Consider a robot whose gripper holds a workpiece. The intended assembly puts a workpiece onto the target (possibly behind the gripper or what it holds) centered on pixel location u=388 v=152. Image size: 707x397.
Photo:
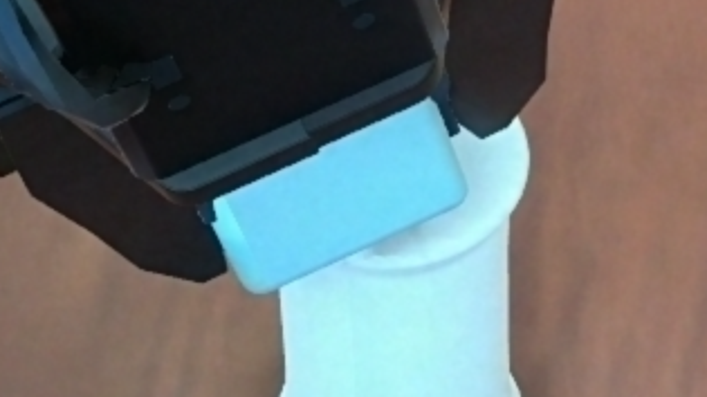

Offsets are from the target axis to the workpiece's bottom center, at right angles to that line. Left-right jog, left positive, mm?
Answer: -6 mm

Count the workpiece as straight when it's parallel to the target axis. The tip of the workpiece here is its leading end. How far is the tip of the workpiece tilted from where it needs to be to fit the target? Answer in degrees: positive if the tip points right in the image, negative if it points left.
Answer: +13.4°

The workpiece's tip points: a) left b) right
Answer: b

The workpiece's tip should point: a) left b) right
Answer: a

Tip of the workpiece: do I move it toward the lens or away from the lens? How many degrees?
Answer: Toward the lens, 2.5°

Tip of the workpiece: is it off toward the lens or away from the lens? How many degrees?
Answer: Away from the lens, 2.5°

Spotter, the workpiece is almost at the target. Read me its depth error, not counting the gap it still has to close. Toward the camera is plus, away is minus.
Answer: +5 mm

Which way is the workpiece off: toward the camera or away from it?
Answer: Toward the camera, 5 mm.

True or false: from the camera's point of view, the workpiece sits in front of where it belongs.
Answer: True
